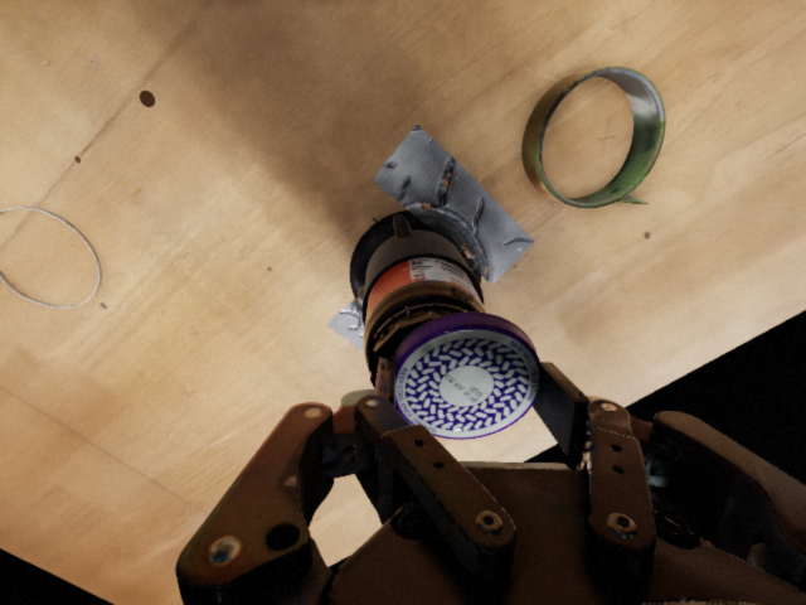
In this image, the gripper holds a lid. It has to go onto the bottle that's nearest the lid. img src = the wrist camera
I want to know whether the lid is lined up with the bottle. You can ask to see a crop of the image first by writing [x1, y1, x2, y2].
[260, 200, 570, 510]
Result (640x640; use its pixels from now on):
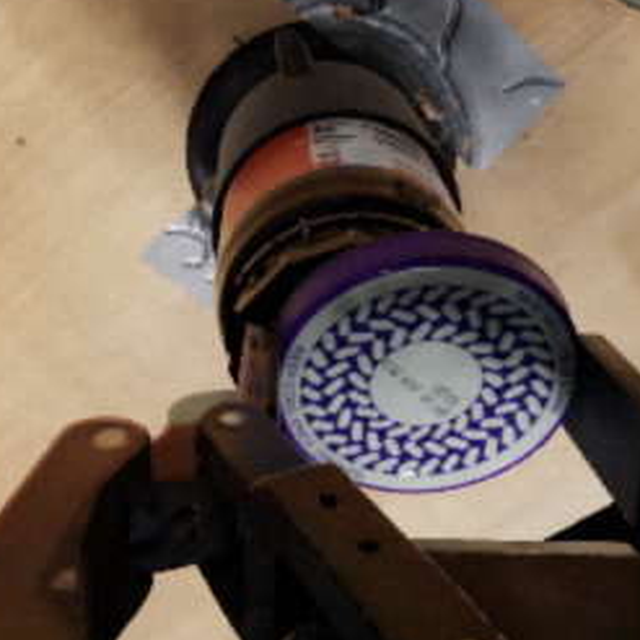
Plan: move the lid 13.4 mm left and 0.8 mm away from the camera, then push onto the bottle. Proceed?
Not yet. Tilt the lid's back end 5 deg towards the camera, pivoting on its leading end. Then make that move, and guide it straight on.
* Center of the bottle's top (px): [359, 361]
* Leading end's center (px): [419, 358]
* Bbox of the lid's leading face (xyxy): [269, 228, 571, 465]
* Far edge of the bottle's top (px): [383, 460]
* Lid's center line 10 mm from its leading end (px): [427, 389]
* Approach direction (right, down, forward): [-0.02, -0.41, 0.91]
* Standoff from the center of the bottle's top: 4.7 mm
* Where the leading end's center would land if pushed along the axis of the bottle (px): [416, 346]
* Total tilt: 5 deg
